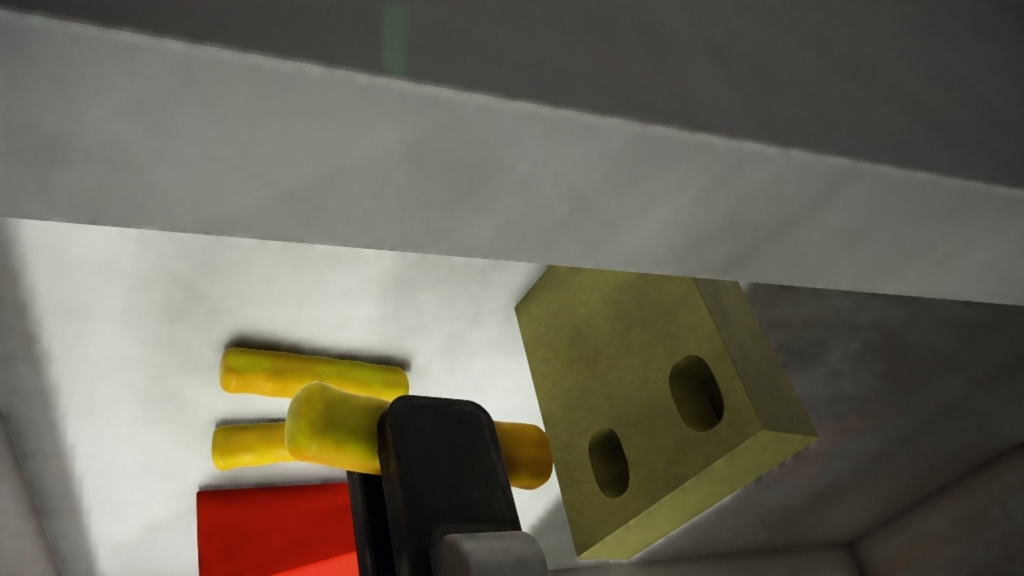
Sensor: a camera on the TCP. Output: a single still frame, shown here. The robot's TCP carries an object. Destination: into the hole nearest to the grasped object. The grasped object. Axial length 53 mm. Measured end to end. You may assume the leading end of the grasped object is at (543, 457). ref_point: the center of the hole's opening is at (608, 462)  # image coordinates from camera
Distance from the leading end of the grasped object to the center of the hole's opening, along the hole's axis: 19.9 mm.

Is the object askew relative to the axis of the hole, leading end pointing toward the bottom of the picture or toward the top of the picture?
down
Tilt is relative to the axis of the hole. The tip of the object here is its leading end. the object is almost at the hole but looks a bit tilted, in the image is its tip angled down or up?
its tip is angled down.
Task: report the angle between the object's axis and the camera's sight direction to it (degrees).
54
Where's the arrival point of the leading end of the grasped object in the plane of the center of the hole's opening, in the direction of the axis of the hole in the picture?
(616, 463)
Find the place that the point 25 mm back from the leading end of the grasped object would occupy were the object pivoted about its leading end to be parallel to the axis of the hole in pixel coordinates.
(436, 447)
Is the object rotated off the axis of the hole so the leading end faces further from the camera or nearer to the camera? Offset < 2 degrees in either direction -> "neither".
neither
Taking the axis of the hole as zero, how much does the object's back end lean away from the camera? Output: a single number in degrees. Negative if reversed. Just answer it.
-1
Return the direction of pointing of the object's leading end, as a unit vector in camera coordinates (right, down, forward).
[0.82, 0.25, 0.51]
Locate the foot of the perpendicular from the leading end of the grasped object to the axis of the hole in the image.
(536, 455)
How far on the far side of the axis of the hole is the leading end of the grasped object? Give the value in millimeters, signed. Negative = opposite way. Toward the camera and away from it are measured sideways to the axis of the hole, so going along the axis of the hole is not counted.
-2.7
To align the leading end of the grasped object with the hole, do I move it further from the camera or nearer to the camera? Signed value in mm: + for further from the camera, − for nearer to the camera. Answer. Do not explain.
2.7
